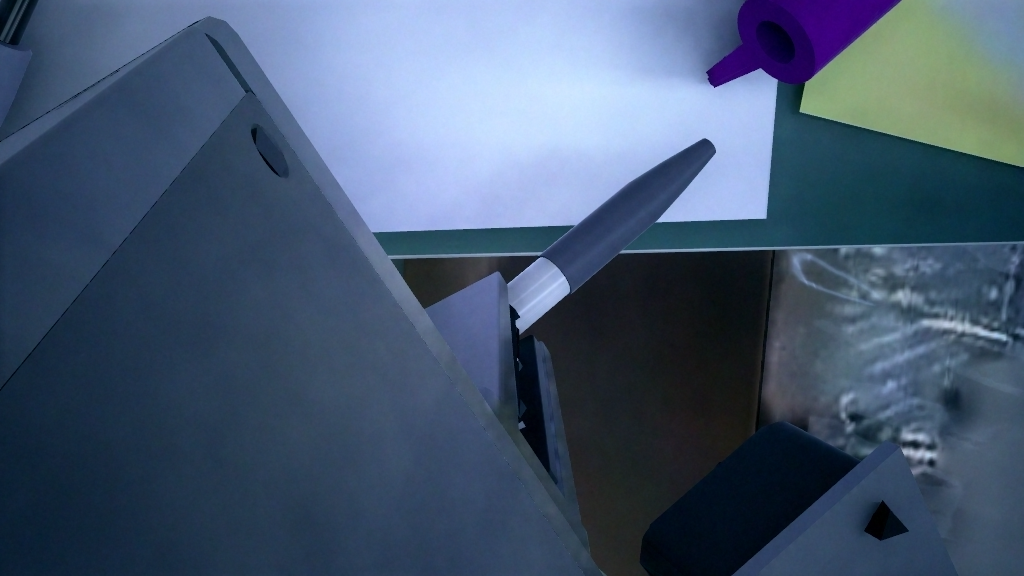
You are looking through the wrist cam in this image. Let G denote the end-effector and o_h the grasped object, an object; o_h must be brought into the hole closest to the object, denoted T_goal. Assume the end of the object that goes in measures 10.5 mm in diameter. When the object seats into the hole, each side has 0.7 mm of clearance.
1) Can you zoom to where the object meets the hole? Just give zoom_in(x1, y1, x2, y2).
zoom_in(560, 0, 900, 340)
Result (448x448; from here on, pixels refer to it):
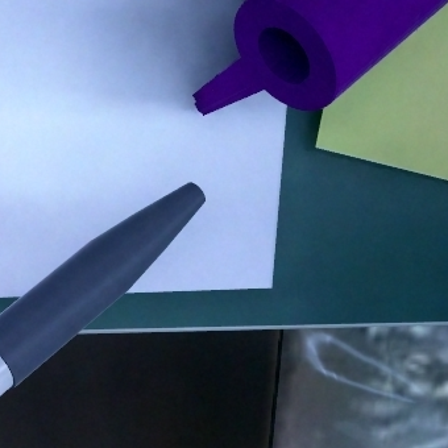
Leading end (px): [196, 192]
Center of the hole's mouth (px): [283, 55]
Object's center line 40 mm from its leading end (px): [32, 329]
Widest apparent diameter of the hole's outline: 66 px
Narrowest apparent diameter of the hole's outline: 39 px
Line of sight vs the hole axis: 56°

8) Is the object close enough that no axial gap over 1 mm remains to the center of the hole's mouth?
No
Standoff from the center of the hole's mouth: 30 mm
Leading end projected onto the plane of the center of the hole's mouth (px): [313, 92]
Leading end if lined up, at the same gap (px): [165, 154]

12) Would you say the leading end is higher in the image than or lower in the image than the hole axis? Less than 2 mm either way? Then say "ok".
Lower

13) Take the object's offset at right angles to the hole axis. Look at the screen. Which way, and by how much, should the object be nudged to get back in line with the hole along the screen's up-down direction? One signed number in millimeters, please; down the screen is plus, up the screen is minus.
-8 mm

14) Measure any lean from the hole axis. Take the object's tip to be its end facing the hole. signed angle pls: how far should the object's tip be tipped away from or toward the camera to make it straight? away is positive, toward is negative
-4°

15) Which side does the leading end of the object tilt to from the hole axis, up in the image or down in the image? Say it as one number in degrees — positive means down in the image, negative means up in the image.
1
